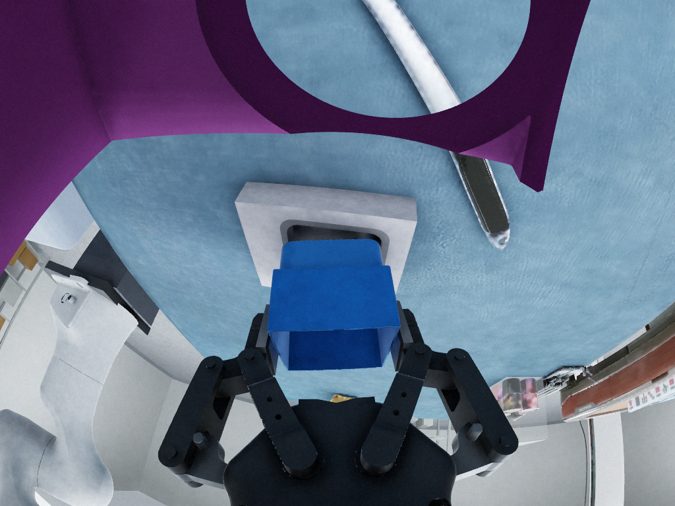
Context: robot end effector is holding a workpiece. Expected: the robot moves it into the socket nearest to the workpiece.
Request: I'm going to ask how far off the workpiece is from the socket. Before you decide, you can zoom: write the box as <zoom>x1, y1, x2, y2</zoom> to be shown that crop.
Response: <zoom>220, 180, 410, 370</zoom>
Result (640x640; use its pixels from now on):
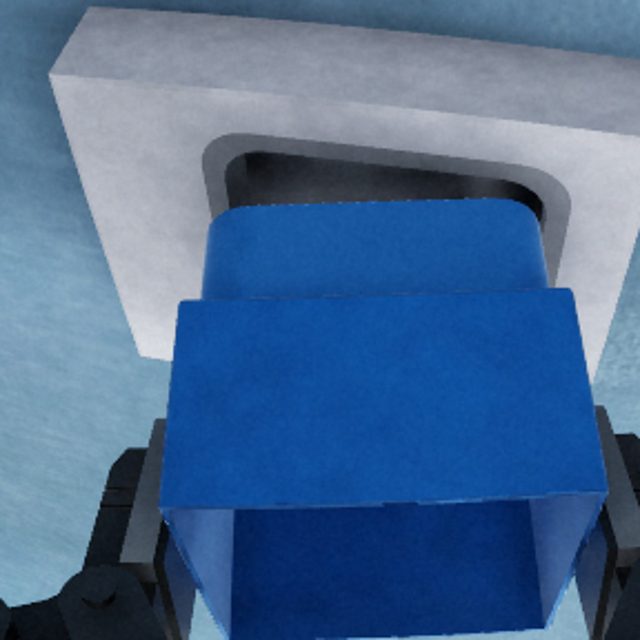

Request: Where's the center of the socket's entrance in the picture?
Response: (382, 270)

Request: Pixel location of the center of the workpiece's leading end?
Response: (374, 303)

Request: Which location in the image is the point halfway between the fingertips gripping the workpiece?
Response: (381, 457)

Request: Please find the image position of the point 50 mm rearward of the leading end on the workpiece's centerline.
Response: (384, 542)

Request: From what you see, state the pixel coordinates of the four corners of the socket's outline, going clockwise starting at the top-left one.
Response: (219, 146), (551, 185), (517, 371), (252, 335)

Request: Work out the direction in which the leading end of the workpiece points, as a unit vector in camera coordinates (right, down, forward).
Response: [-0.04, -0.76, 0.64]

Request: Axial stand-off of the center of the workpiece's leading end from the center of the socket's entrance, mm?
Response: 10.5 mm

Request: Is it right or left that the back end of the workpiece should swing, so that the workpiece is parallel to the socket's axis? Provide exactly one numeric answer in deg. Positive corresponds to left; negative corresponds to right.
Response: 11

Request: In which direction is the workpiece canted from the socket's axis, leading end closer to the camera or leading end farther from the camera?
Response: farther

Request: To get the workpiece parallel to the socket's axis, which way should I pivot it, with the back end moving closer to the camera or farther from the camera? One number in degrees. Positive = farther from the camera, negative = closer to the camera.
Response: 2

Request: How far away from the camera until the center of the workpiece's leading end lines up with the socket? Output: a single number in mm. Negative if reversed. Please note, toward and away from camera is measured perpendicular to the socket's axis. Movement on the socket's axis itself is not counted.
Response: 2.8

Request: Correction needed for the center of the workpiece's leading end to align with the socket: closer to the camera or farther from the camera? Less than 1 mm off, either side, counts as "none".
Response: farther
